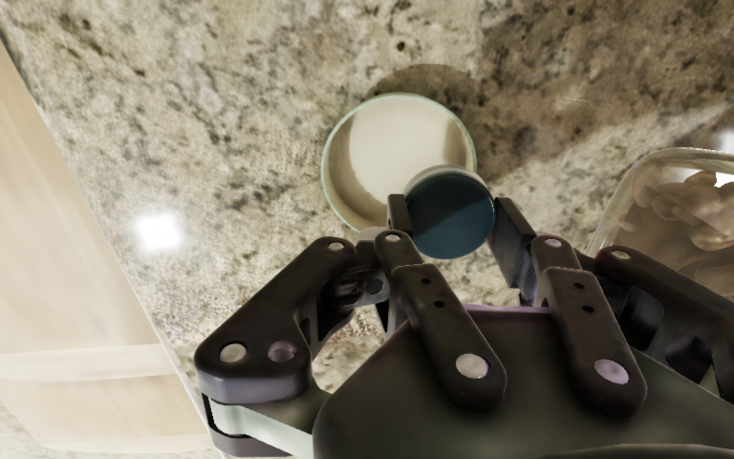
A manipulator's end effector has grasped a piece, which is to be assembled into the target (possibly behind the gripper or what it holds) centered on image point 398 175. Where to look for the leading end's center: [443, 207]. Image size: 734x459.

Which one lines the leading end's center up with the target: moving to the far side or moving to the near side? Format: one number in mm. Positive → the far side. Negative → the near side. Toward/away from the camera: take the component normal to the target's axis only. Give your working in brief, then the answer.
Leading end at [443, 207], target at [398, 175]
Gap along the axis ≈ 15.2 mm
Pushed straight in, it lands at [439, 193]
Its miss has a component of 27.4 px to the far side
Scale that way ≈ 1.95 px/mm
Offset = 27.4 / 1.95 = 14.1 mm
Final answer: -14.1
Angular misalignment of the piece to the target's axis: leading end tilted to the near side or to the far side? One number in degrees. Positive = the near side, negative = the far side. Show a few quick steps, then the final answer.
If it were straight, the piece would be seen about 27° from end-on
It's seen about 26° from end-on
Its tail end leans 27 - 26 = 1° to the near side, so its leading end points to the far side
Final answer: -1
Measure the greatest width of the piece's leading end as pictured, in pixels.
92
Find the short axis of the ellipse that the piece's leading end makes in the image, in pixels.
81
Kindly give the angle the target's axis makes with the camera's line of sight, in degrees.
21
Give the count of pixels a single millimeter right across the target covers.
2.1
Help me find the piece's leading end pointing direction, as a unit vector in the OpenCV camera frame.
[0.05, -0.47, 0.88]
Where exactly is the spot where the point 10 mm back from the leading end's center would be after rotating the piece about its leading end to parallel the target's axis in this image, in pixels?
[447, 217]
